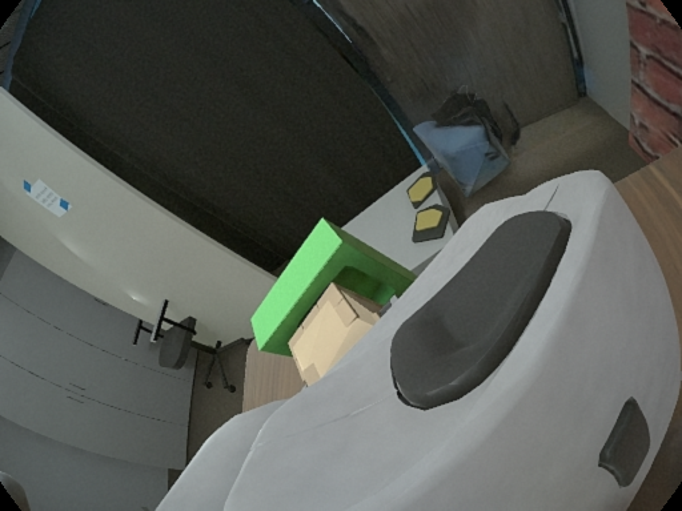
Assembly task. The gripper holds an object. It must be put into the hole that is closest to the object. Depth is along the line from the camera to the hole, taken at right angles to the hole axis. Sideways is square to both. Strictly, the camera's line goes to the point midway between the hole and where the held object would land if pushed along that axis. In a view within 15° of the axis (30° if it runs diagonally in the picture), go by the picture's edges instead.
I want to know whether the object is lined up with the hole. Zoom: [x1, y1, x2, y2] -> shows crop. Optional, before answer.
[170, 190, 410, 430]
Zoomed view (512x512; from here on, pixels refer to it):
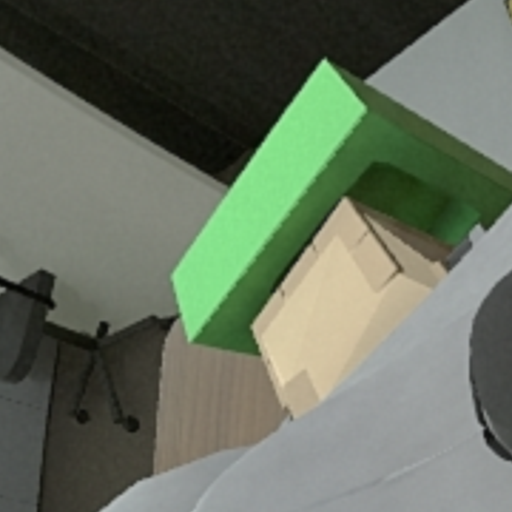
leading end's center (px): [359, 287]
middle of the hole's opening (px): [380, 252]
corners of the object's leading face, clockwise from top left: [344, 194], [460, 248], [371, 358], [249, 326]
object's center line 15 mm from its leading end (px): [377, 316]
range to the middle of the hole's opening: 20.7 cm
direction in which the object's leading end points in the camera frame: [-0.38, -0.44, 0.81]
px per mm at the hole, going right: 2.9
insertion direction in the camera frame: [-0.40, -0.52, 0.75]
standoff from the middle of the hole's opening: 8 mm
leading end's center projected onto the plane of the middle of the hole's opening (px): [350, 271]
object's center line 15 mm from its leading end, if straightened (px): [378, 319]
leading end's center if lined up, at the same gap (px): [390, 267]
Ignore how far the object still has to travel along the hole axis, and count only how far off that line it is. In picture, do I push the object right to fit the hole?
Yes
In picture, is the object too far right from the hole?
No
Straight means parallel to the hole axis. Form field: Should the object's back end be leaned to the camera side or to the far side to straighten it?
The back end should be leaned 6° to the far side.
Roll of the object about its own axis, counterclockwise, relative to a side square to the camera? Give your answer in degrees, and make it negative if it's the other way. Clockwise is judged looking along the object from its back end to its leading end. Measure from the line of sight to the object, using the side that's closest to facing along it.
29
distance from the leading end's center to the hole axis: 12 mm
